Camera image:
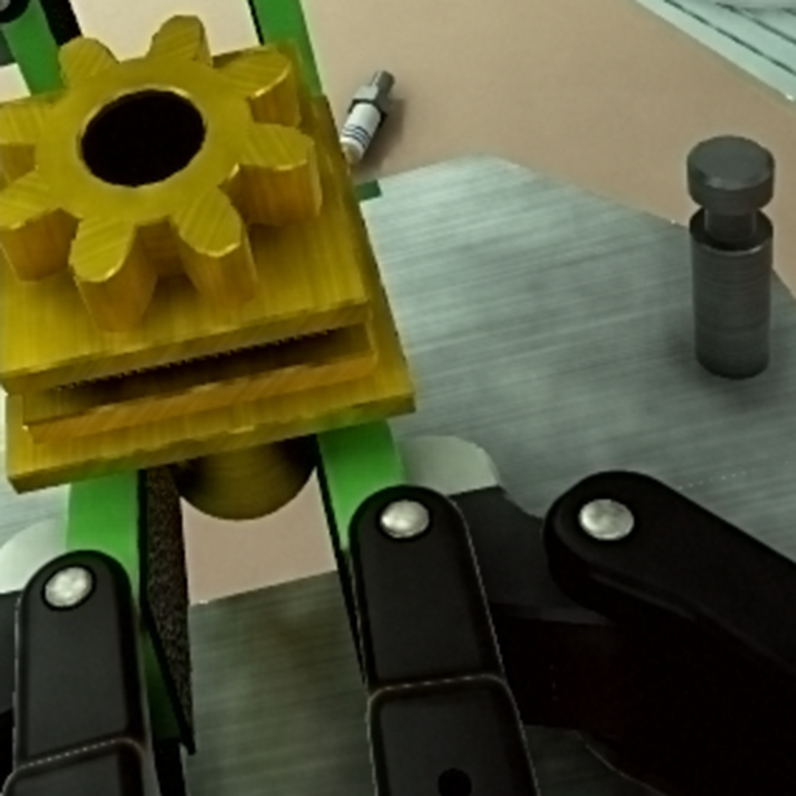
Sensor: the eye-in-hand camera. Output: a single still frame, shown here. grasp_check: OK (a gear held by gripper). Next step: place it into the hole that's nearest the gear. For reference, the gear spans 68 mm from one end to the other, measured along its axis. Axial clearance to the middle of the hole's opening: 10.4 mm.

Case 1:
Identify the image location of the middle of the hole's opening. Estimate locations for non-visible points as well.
(263, 468)
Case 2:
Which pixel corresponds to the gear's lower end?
(240, 443)
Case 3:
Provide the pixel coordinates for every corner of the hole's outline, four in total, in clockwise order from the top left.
(140, 400), (357, 345), (414, 550), (152, 612)
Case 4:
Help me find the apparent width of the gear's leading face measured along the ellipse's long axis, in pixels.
156 px
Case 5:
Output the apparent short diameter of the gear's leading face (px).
146 px
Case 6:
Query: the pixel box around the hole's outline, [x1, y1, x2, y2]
[140, 345, 414, 612]
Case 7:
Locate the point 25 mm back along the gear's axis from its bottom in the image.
(212, 354)
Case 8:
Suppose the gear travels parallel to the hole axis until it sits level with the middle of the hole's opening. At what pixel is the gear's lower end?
(258, 487)
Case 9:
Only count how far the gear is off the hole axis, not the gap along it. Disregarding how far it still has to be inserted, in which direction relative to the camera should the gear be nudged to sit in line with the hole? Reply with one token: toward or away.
away
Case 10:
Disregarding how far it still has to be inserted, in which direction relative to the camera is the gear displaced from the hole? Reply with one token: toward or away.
toward
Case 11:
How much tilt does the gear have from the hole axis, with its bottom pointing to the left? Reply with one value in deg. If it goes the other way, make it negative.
+2
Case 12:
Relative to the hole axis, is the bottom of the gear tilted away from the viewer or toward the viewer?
Away
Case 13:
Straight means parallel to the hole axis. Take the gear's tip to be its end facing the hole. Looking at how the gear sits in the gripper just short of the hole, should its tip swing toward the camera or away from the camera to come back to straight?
Its tip should swing 12° toward the camera.
